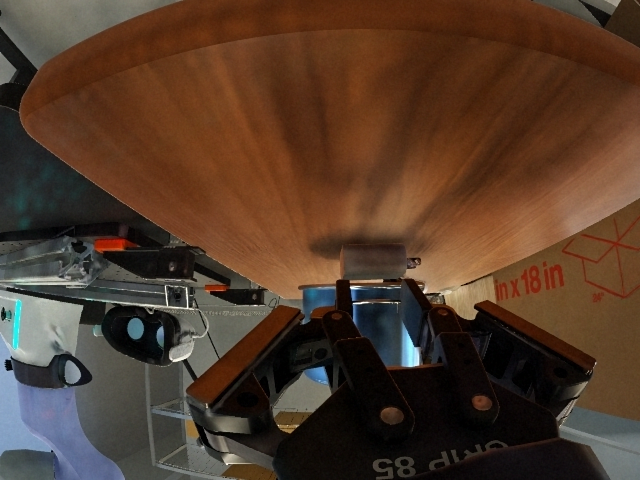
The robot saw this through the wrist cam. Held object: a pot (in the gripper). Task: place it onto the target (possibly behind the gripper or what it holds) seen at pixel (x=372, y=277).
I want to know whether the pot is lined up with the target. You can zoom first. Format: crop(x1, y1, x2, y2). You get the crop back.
crop(270, 210, 480, 420)
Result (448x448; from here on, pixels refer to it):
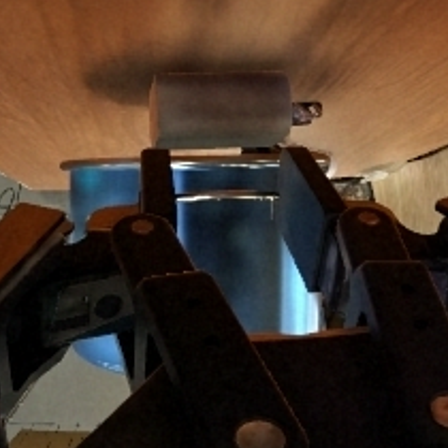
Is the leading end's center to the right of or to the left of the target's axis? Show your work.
Leading end at (195, 160), target at (218, 144)
Gap along the axis ≈ 5.9 mm
Pushed straight on, it lands at (194, 144)
Its miss has a component of 24.1 px to the left
Scale that way ≈ 2.75 px/mm
Offset = 24.1 / 2.75 = 8.8 mm
So: left
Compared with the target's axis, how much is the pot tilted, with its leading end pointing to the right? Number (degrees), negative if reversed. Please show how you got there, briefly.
Leading end at (195, 160)
30 mm back along its center line: (195, 244)
If it were straight, that would be at (198, 244)
The difference has a component of 2.9 px to the left
At about 2.81 px/mm, that's 2.9 / 2.81 = 1.0 mm
Its tail end leans asin(1.0 / 30) = 2° that way, so its leading end points to the right
So: 2
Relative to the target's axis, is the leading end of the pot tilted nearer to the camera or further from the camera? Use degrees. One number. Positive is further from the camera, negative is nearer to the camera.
-6
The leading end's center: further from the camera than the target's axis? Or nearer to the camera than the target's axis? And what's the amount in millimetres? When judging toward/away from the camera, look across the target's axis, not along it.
Unclear from this view: somewhere between 6.0 mm nearer and 14.0 mm further. I'd look again from closer, or from another side.
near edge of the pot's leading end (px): (190, 154)
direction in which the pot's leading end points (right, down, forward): [0.00, -0.98, 0.19]
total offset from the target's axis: 9.0 mm
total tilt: 6°
